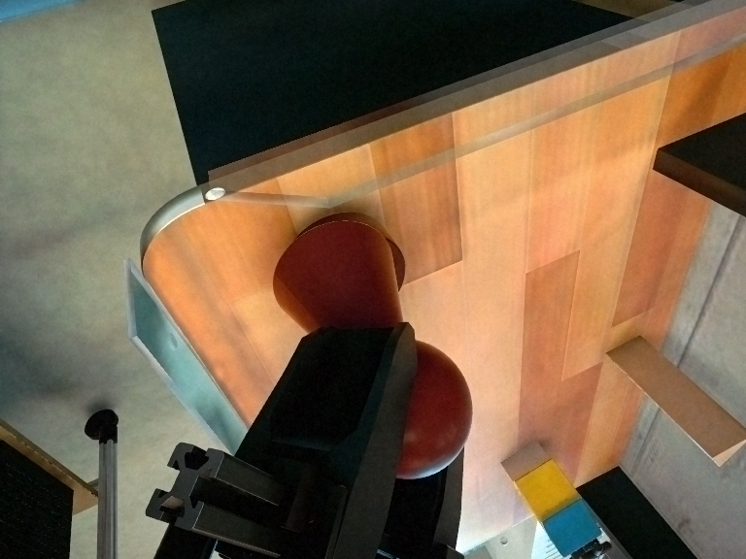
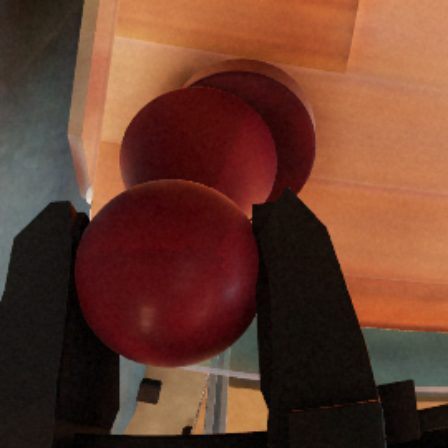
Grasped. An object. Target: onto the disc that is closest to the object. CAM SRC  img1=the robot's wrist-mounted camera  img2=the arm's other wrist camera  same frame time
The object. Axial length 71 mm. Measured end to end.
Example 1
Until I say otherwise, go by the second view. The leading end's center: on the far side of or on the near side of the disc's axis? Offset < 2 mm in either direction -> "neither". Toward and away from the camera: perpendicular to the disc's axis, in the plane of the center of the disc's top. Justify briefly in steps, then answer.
The second view: leading end at (197, 162), disc at (236, 150)
The first view: leading end at (333, 273), disc at (351, 286)
Let g be the gap along the axis, d the offset away from the second view's camera, and s the offset to the right in the second view
s ≈ -9.1 mm
In the second view it looks 2.8 mm out along the axis: 0.32 g + 0.94 d + 0.09 s = 2.8
In the first view it looks -6.4 mm out along the axis: 0.69 g - 0.07 d + 0.72 s = -6.4
Solving: g = 0.6 mm, d = 3.6 mm
Answer: Far side

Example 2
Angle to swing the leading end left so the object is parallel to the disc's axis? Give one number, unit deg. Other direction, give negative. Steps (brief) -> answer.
Leading end at (197, 162)
50 mm back along its center line: (174, 260)
If it were straight, that would be at (177, 259)
The difference has a component of 3.4 px left
At about 5.92 px/mm, that's 3.4 / 5.92 = 0.6 mm
Its rear end leans asin(0.6 / 50) = 1° that way, so its leading end points right
Answer: 1

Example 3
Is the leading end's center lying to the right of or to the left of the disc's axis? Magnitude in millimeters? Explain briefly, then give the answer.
Leading end at (197, 162), disc at (236, 150)
Gap along the axis ≈ 0.5 mm
Pushed straight on, it lands at (198, 161)
Its miss has a component of 36.6 px left
Scale that way ≈ 4.03 px/mm
Offset = 36.6 / 4.03 = 9.1 mm
Answer: Left, 9.1 mm
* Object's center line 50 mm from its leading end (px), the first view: (397, 392)
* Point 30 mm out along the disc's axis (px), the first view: (387, 349)
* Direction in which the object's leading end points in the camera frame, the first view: [-0.37, -0.59, 0.72]
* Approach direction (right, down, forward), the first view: [-0.37, -0.59, 0.71]
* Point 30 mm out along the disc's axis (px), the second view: (235, 198)
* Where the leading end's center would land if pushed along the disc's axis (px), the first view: (333, 272)

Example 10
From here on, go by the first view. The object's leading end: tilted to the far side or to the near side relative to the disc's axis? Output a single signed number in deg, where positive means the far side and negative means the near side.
1
